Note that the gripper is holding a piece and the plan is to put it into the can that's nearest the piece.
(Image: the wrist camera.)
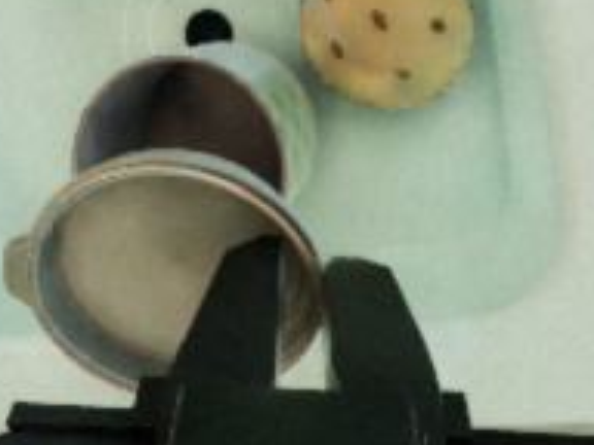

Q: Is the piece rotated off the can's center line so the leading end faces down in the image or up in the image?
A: Up
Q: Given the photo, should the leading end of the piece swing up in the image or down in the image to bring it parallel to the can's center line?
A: Down
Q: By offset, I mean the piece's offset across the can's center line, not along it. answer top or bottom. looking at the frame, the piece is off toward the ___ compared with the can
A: bottom
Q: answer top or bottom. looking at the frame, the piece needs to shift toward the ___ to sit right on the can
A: top
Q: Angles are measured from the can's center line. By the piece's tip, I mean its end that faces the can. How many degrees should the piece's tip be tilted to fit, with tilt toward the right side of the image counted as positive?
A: 7°
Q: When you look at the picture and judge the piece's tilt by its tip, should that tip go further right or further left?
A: The tip should go further right.
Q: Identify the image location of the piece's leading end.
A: (179, 259)
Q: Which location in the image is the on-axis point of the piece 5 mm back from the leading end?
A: (175, 275)
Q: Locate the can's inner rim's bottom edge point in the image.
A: (175, 276)
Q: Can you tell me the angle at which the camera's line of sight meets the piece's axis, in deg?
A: 43°
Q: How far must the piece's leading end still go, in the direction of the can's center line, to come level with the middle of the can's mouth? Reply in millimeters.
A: 40.9 mm
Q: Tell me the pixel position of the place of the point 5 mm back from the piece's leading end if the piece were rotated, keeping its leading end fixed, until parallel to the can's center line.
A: (172, 267)
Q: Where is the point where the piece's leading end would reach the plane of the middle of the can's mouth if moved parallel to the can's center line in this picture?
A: (225, 208)
